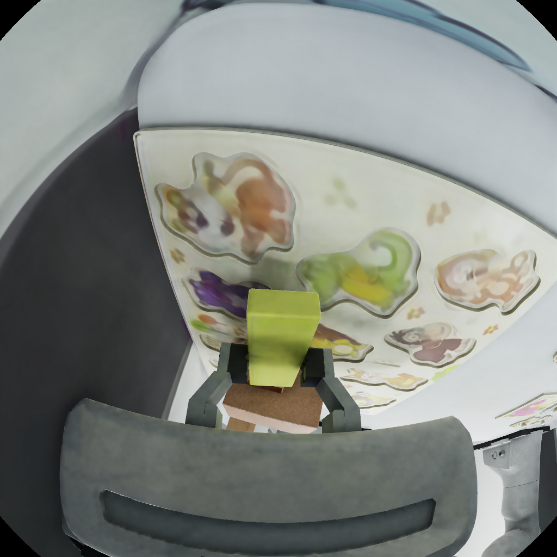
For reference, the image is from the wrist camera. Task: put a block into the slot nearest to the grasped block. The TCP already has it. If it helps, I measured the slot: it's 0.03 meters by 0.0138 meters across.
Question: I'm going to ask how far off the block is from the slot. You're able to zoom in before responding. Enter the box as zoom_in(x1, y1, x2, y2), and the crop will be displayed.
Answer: zoom_in(180, 250, 330, 400)
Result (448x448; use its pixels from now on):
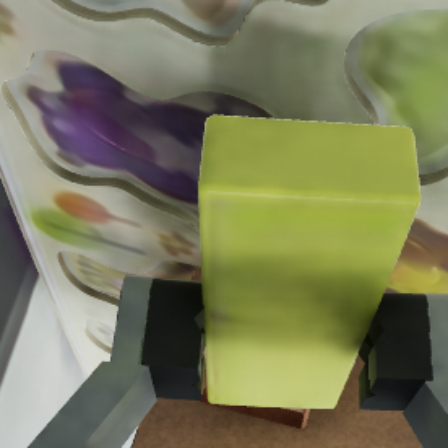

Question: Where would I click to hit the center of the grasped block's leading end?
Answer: x=272, y=382

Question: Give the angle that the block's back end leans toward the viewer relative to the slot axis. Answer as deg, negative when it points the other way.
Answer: -1

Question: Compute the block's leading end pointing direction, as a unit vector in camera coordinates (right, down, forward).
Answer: [-0.08, 0.67, 0.74]

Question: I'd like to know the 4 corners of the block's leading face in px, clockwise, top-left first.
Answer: x=210, y=352, x=334, y=358, x=335, y=410, x=207, y=404

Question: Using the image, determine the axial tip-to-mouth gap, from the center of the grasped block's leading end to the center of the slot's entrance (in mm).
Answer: 13.1 mm

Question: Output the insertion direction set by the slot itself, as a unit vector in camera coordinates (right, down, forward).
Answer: [-0.09, 0.66, 0.75]

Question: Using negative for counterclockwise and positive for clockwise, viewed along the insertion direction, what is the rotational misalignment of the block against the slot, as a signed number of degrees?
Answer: -13°

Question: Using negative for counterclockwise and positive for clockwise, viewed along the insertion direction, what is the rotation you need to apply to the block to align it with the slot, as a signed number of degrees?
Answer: +13°

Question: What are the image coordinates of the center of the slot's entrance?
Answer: x=252, y=389

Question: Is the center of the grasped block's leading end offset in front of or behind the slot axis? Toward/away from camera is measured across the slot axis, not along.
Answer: In front

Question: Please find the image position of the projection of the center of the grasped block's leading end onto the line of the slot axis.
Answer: x=254, y=372

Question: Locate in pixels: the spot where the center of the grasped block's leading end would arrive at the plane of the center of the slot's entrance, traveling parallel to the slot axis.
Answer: x=268, y=398

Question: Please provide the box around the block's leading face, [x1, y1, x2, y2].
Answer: [207, 352, 335, 410]
